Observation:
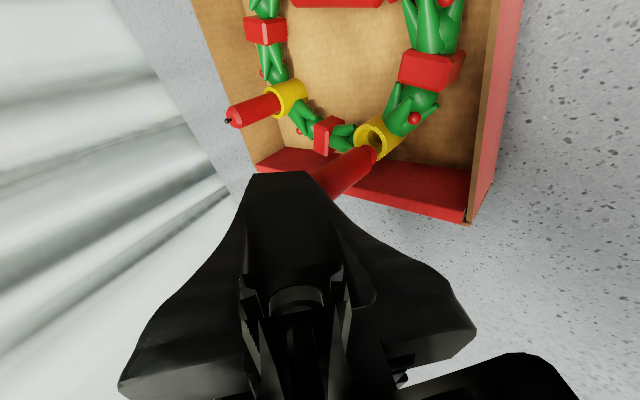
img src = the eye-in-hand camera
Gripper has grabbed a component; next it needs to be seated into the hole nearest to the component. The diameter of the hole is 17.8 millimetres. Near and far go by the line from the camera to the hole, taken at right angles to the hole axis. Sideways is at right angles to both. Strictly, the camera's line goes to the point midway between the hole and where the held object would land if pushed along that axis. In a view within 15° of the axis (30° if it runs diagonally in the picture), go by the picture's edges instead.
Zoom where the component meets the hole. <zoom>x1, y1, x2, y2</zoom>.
<zoom>290, 80, 420, 210</zoom>
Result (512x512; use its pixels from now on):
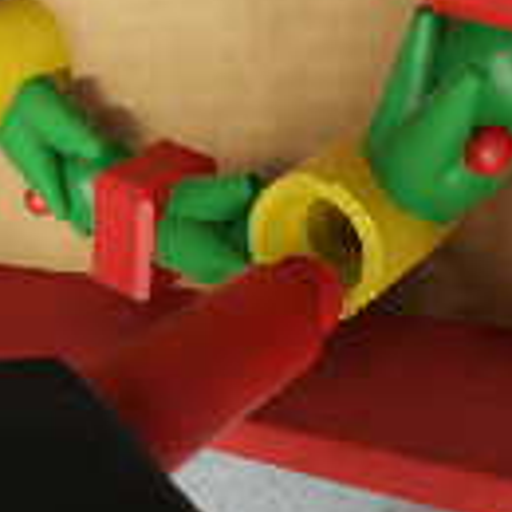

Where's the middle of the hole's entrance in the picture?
(311, 250)

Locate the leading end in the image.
(309, 291)

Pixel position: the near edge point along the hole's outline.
(350, 219)

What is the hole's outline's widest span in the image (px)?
119

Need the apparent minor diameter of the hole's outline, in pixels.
94

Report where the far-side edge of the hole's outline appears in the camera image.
(274, 278)

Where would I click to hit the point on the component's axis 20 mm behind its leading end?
(230, 348)

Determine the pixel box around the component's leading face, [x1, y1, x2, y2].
[273, 250, 348, 331]

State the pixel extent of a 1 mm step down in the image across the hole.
6.4

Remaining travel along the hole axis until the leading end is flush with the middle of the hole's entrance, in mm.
15 mm

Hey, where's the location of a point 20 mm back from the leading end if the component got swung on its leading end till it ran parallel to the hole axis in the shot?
(226, 355)

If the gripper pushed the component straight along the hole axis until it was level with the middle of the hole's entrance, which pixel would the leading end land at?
(362, 251)

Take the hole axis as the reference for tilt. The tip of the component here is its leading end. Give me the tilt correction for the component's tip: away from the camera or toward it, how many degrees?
Toward the camera, 4°

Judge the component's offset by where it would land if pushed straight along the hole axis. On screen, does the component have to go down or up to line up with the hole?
Up

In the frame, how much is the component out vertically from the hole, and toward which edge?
5 mm, toward the bottom edge

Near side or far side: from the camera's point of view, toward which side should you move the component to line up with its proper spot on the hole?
Far side
